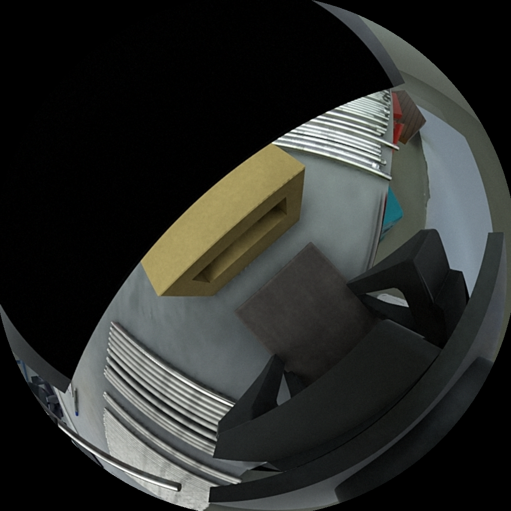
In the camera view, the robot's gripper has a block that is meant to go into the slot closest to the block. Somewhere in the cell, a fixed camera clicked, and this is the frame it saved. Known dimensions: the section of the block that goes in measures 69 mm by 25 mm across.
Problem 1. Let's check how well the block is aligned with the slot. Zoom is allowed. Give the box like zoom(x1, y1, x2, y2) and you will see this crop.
zoom(140, 180, 370, 410)
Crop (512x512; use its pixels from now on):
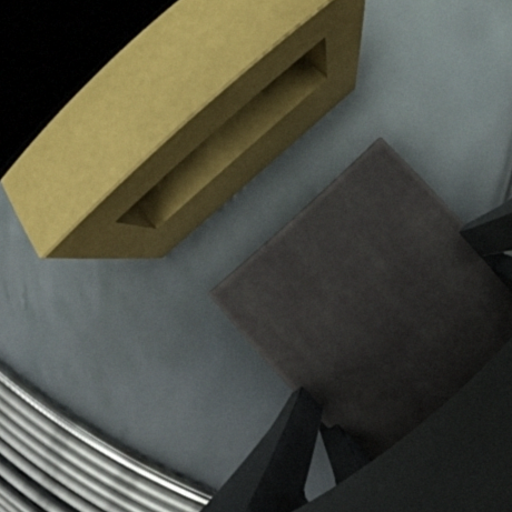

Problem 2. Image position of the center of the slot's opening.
(231, 142)

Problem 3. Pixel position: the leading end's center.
(298, 219)

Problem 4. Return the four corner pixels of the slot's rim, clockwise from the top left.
(114, 222), (325, 36), (327, 79), (156, 228)

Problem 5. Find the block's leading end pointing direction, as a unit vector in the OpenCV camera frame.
[-0.65, -0.71, 0.28]

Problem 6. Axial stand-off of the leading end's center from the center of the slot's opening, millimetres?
24.8 mm

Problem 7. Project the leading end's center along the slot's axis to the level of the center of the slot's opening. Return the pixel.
(248, 162)

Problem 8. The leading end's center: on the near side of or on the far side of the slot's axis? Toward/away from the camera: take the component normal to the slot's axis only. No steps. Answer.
Far side

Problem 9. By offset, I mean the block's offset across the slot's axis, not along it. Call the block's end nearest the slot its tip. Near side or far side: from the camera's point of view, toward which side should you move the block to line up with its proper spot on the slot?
Near side

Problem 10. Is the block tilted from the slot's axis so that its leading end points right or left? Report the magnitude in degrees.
1° left

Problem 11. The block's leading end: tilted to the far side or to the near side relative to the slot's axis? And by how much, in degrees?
1° to the far side

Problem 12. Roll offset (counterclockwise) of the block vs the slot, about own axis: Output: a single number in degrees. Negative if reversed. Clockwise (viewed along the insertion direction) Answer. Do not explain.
0
